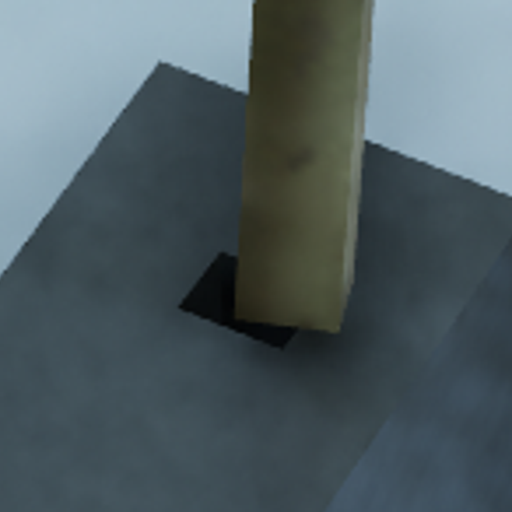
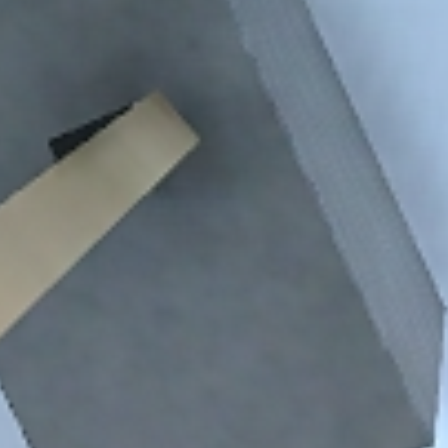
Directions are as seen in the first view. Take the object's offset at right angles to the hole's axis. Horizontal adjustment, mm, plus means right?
-3.4 mm

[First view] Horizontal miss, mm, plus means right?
3.4 mm

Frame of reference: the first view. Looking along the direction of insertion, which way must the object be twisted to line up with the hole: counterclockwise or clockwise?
clockwise

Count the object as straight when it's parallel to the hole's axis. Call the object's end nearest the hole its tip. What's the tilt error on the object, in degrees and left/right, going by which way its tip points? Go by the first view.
3° left

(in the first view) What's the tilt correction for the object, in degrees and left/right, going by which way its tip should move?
3° right

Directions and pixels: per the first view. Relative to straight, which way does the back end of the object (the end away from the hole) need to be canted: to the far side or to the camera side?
Camera side

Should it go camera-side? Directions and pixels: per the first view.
No.
